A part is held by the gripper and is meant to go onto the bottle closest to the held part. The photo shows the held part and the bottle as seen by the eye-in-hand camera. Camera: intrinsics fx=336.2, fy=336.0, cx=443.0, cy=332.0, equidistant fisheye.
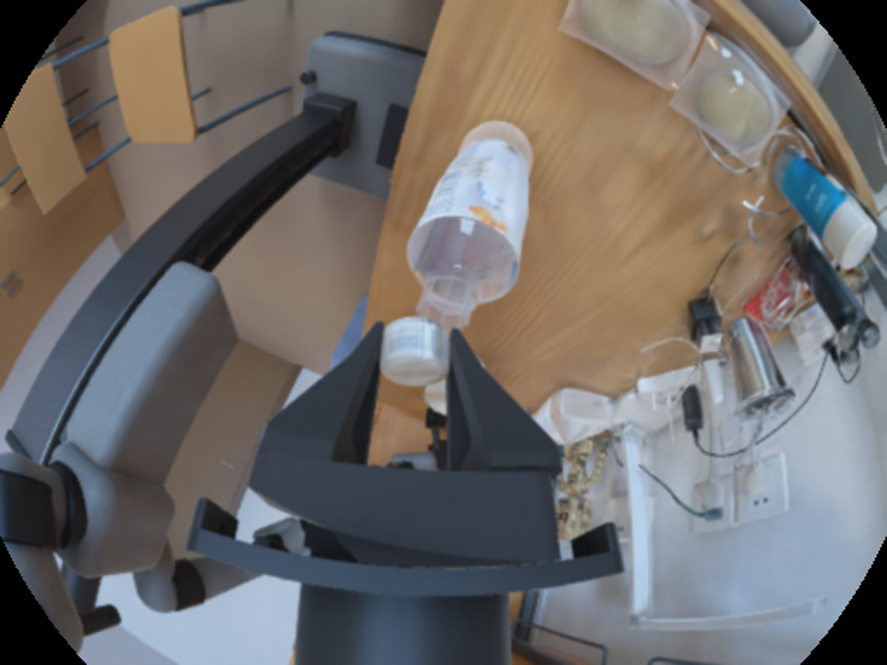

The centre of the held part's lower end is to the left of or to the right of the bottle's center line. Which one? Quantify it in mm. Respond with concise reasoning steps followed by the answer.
Leading end at [416, 334], bottle at [441, 317]
Gap along the axis ≈ 8.5 mm
Pushed straight on, it lands at [421, 319]
Its miss has a component of 18.3 px to the left
Scale that way ≈ 2.23 px/mm
Offset = 18.3 / 2.23 = 8.2 mm
=> Left, 8.2 mm
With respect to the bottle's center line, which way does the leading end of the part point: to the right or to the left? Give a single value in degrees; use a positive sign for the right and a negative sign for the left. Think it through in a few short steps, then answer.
Leading end at [416, 334]
10 mm back along its center line: [415, 353]
If it were straight, that would be at [409, 352]
The difference has a component of 6.0 px to the right
At about 2.36 px/mm, that's 6.0 / 2.36 = 2.5 mm
Its back end leans asin(2.5 / 10) = 14° that way, so its leading end points to the left
=> -14
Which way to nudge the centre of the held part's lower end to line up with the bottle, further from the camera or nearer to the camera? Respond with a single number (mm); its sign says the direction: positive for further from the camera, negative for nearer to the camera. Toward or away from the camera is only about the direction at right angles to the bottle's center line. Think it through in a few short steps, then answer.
Leading end at [416, 334], bottle at [441, 317]
Gap along the axis ≈ 8.5 mm
Pushed straight on, it lands at [421, 319]
Its miss has a component of 8.6 px further from the camera
Scale that way ≈ 1.35 px/mm
Offset = 8.6 / 1.35 = 6.4 mm
=> -6.4
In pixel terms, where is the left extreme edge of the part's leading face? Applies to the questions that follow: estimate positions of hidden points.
[385, 330]
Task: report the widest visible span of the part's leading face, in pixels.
61 px
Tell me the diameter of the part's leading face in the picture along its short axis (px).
35 px
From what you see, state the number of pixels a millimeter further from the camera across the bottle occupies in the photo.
1.4
